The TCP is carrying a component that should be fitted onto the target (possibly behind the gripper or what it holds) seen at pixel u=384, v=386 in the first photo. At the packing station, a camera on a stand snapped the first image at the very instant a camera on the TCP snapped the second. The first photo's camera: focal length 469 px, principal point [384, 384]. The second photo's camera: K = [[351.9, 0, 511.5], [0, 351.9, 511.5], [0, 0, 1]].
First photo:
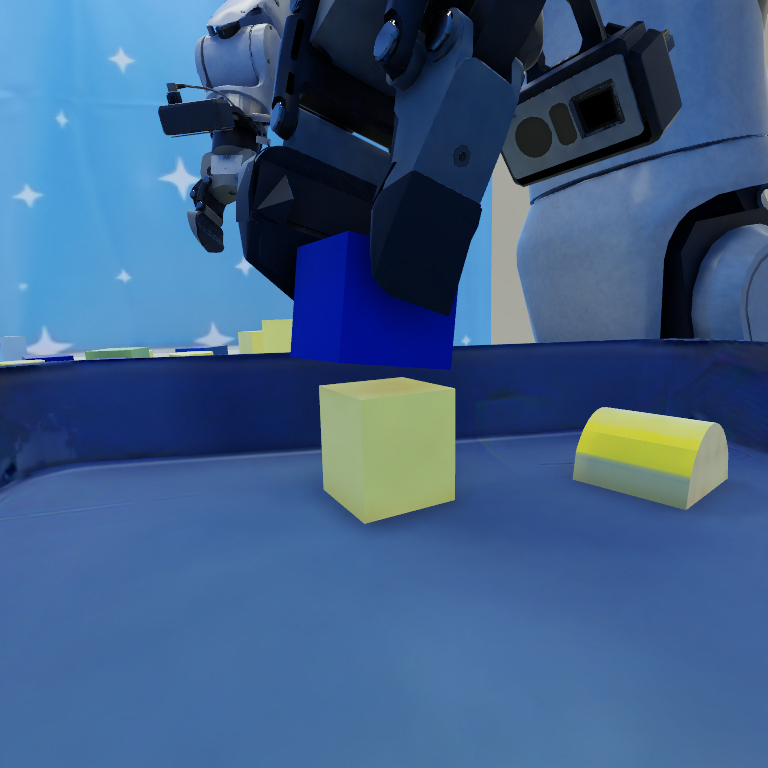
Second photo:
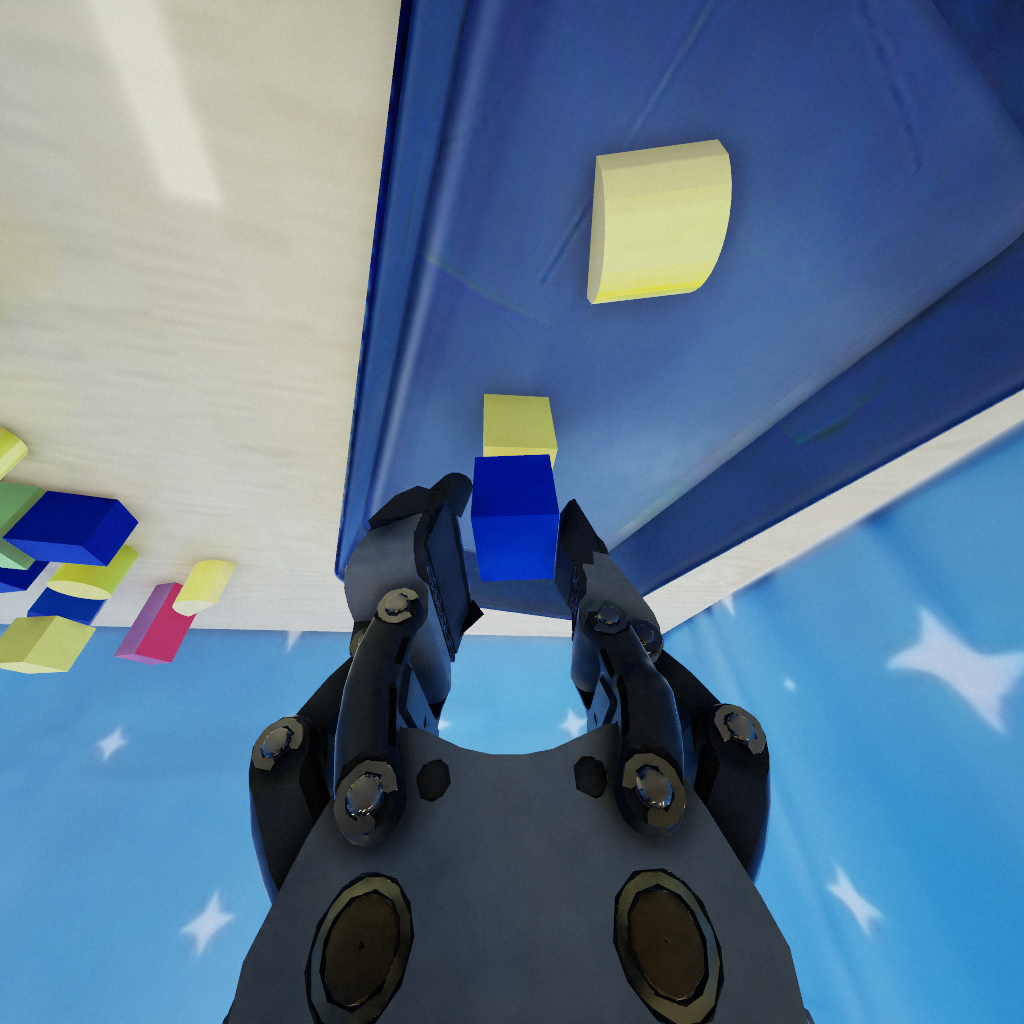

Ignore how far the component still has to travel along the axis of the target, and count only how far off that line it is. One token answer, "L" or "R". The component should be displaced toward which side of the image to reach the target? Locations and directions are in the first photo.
R
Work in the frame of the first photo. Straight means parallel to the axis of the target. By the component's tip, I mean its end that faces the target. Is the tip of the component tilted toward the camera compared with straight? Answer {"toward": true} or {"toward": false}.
{"toward": true}
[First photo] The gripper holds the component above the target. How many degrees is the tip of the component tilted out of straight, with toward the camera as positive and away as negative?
+5°
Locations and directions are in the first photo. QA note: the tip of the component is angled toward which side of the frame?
Left
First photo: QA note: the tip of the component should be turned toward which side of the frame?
Right
